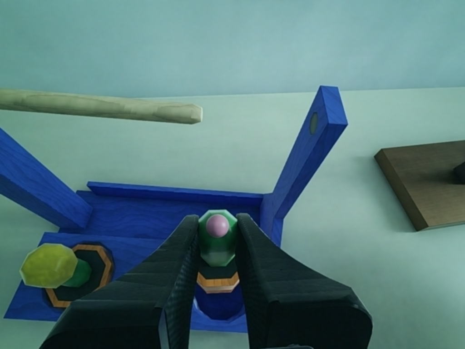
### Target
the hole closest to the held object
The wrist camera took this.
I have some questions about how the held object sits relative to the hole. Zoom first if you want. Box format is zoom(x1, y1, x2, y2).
zoom(120, 179, 290, 349)
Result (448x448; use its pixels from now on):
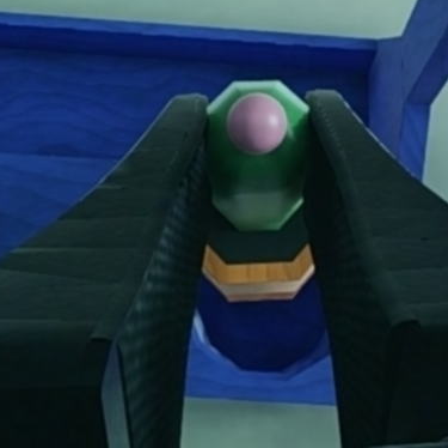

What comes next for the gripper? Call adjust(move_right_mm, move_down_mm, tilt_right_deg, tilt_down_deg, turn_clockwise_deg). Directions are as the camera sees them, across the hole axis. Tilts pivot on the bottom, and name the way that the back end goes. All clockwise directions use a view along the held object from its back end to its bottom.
adjust(3.0, 14.1, 1, 0, 0)
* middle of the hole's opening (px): (268, 276)
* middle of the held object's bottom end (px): (259, 219)
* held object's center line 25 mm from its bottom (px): (258, 199)
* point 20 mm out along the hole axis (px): (270, 266)
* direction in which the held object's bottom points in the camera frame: [-0.05, 0.52, 0.85]

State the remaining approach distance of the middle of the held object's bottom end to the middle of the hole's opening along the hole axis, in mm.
Can't tell exactly from nearly end-on: about 0 to 14 mm. A side view would help.
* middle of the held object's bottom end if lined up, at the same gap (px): (268, 275)
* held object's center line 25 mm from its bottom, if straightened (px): (259, 199)
